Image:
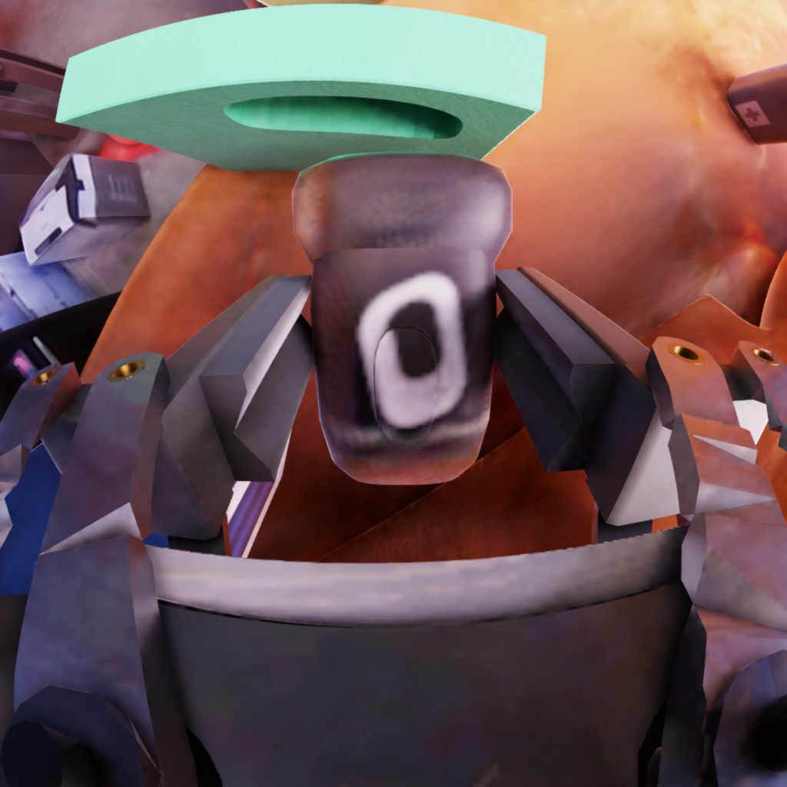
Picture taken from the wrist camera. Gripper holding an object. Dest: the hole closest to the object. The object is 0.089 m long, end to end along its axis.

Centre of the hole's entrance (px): [341, 116]
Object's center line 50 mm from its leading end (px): [404, 348]
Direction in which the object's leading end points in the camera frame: [-0.02, -0.93, -0.37]
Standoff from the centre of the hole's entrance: 9.0 mm
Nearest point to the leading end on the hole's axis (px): [336, 150]
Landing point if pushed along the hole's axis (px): [406, 127]

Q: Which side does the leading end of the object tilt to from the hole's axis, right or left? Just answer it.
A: Left

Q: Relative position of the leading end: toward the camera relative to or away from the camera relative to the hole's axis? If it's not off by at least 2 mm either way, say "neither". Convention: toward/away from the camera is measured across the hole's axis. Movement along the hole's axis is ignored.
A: Away

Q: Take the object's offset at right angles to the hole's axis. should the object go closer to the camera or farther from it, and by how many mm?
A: closer to the camera, 3.3 mm

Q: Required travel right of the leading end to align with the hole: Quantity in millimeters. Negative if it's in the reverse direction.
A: -16.2

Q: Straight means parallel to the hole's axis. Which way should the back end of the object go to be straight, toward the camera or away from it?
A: Away from the camera, by 2°.
